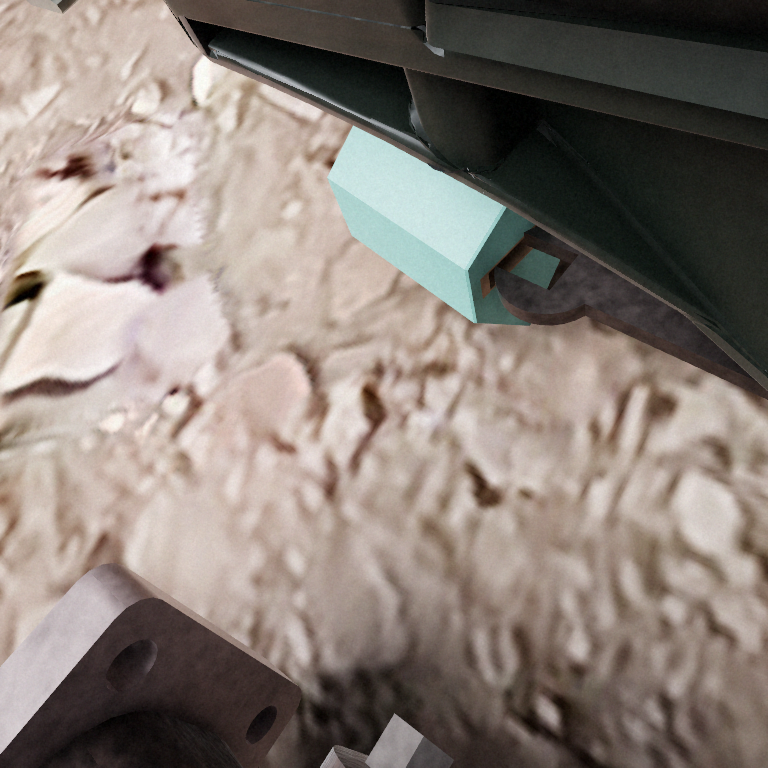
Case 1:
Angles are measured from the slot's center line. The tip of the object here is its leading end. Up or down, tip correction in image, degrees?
Up 7°
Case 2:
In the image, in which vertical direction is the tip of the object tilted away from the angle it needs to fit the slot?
Down
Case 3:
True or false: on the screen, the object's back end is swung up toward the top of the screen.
True
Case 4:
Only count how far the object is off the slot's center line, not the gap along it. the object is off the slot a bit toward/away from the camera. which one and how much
toward, 5.7 mm
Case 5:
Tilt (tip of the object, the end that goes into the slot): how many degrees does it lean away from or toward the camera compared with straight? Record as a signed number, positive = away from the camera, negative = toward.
3°
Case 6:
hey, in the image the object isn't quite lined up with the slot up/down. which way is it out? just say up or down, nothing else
down
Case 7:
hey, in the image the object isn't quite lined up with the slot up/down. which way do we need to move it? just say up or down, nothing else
up
